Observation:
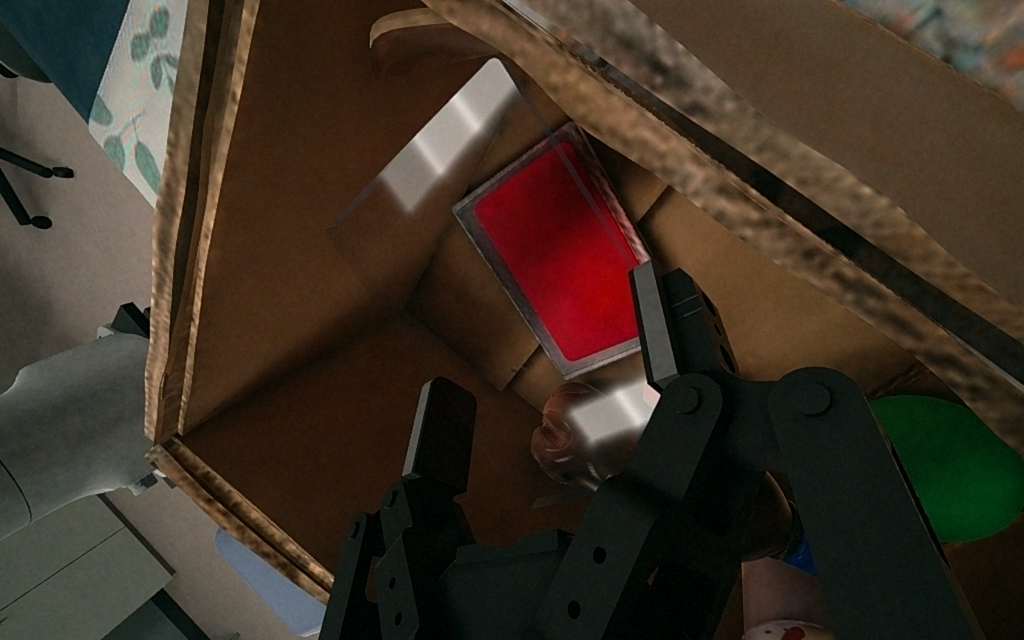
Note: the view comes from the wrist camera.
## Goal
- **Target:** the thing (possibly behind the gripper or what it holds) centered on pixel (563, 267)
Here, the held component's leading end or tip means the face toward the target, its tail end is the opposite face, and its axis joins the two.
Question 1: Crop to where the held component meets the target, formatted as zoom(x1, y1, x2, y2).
zoom(170, 10, 800, 640)
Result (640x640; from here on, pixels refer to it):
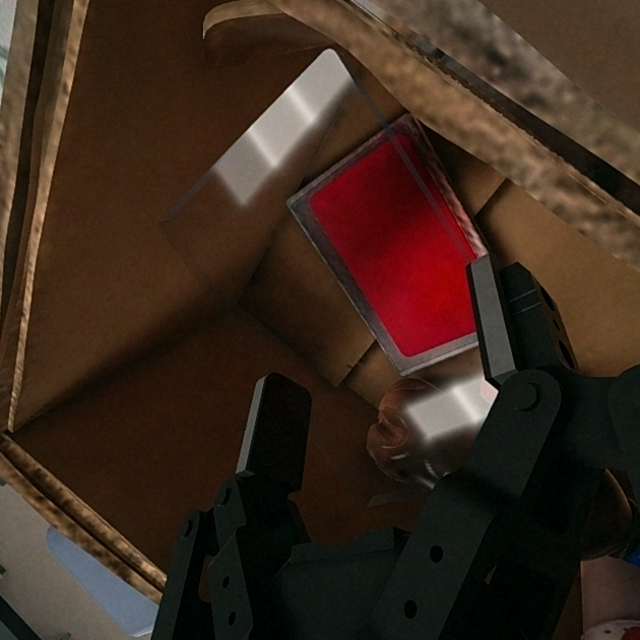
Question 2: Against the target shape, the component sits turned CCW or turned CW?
CCW
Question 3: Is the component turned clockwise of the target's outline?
No.
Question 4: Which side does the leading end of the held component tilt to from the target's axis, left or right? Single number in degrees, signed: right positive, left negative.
3.7
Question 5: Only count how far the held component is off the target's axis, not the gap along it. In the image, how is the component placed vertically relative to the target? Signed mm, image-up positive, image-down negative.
+7.9 mm
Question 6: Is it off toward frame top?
Yes
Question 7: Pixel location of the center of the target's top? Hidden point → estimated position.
x=399, y=261
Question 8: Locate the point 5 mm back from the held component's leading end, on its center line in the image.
x=344, y=325
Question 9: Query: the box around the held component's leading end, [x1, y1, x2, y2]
[169, 40, 587, 500]
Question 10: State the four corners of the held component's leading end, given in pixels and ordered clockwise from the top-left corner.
x=335, y=40, x=587, y=445, x=362, y=500, x=169, y=222
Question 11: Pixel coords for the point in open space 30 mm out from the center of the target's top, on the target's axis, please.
x=384, y=276
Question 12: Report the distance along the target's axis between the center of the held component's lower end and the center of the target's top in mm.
104.7 mm
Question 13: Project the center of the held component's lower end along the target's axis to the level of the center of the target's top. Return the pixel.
x=418, y=249
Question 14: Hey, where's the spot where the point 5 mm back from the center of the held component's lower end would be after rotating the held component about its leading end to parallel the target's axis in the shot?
x=345, y=325
